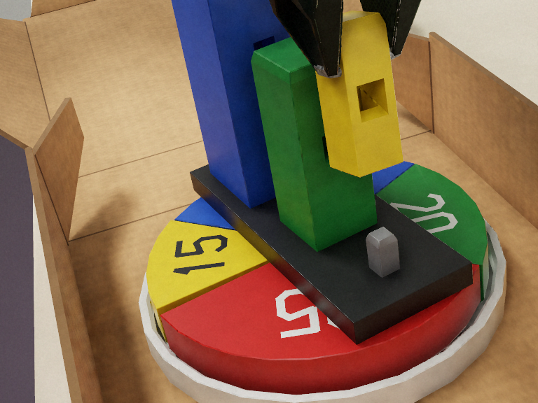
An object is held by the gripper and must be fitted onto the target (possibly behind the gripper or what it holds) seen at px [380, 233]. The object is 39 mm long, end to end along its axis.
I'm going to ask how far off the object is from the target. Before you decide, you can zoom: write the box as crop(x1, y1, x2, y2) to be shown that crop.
crop(250, 50, 510, 310)
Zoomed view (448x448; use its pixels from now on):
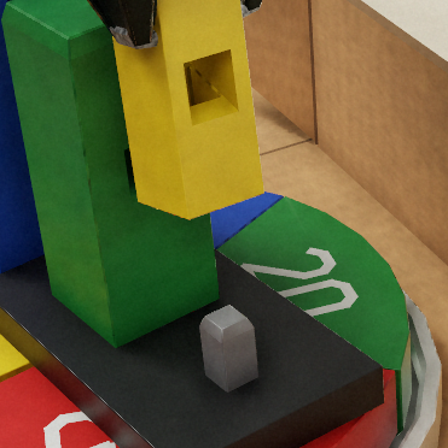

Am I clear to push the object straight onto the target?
Not yet. Swing the object's top 13° toward the viewer, pivoting on its bottom. Move the object 1.7 mm to the right and 1.8 mm away from the viewer. Then push it straight on.

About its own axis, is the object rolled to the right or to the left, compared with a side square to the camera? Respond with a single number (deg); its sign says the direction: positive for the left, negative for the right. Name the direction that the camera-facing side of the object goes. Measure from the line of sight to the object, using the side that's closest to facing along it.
-32

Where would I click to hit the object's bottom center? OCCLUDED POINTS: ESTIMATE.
(200, 198)

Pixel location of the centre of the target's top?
(225, 316)

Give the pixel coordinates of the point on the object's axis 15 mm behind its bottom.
(187, 103)

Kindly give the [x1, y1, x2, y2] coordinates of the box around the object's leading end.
[137, 177, 265, 221]

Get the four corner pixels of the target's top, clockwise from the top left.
(200, 315), (229, 301), (250, 317), (220, 331)

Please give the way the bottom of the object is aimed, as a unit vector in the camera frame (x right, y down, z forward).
[0.17, 0.93, 0.33]

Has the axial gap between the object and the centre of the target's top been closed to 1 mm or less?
no

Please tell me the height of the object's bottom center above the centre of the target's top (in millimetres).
23.6 mm

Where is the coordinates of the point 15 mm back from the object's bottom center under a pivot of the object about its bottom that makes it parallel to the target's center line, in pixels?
(190, 111)

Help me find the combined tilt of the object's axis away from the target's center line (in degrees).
13°
